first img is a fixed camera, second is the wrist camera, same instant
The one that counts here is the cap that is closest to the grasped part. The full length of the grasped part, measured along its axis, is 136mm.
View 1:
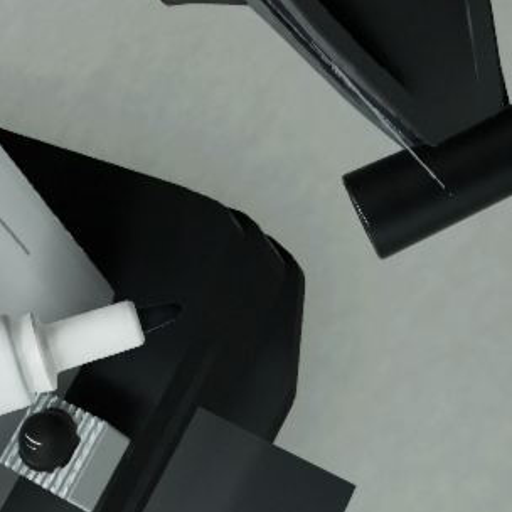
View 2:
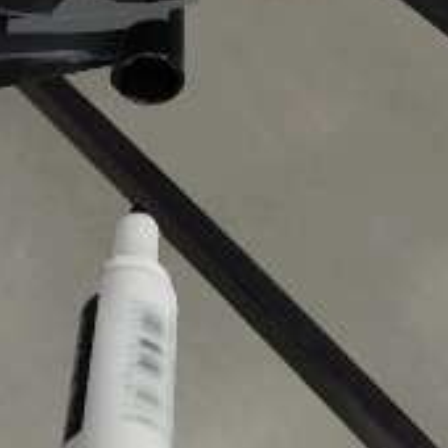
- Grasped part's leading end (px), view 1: x=182, y=307
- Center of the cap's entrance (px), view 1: x=360, y=218
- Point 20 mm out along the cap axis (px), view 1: x=242, y=273
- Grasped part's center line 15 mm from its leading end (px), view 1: x=91, y=336
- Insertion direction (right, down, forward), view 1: [0.89, -0.43, -0.14]
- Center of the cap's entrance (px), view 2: x=148, y=80
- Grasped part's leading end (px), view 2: x=140, y=203
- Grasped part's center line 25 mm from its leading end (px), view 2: x=131, y=293
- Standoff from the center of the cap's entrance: 31.1 mm
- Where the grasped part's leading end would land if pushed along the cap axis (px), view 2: x=148, y=86
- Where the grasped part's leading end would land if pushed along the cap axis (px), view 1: x=362, y=223
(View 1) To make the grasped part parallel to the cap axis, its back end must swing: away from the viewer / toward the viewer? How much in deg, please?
12° away
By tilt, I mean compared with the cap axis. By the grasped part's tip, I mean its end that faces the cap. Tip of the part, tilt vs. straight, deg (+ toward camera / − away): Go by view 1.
-12°
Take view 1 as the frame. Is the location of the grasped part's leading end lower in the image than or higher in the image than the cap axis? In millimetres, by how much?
0.9 mm lower
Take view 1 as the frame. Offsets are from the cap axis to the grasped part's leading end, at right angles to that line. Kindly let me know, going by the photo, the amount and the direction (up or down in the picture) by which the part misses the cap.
Down, 0.9 mm
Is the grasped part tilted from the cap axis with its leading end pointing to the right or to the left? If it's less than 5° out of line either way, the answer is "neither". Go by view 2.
neither
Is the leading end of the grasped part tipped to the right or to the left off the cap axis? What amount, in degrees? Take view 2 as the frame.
1° right
